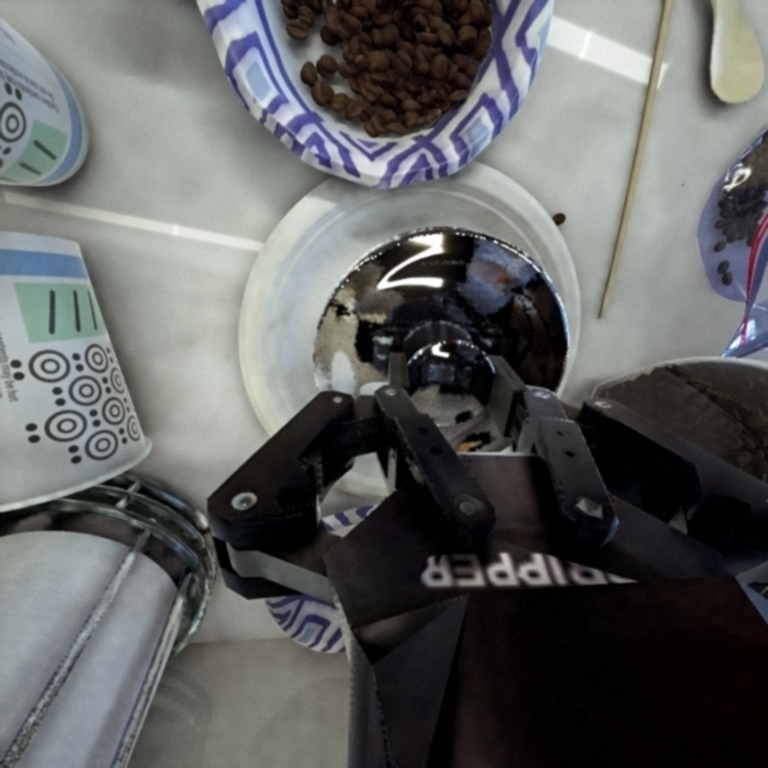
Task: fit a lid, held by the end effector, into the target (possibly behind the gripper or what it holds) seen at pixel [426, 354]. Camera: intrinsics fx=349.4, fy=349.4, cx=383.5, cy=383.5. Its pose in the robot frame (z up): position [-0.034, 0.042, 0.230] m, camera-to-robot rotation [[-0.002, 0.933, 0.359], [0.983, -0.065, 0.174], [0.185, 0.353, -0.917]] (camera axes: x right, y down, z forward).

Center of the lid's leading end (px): (435, 356)
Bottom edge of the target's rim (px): (420, 481)
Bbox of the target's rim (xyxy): [267, 181, 562, 482]
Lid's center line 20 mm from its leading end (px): (441, 369)
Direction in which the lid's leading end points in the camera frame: [-0.01, -0.41, 0.91]
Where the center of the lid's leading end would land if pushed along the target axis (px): (418, 341)

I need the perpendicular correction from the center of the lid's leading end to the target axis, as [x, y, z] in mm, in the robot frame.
[8.9, 5.4, 0.0]

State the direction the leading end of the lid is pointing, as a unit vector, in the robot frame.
[-0.05, 0.18, -0.98]

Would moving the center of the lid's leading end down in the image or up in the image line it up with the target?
Down

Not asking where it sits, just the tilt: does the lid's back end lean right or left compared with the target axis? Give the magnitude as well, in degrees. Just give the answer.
10° left

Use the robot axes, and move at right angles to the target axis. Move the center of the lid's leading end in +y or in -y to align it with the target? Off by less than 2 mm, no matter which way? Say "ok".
+y

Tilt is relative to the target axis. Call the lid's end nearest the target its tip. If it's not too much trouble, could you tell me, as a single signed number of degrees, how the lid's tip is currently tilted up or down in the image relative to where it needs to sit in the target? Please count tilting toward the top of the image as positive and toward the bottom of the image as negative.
+3°

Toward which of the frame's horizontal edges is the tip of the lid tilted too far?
Toward the top edge
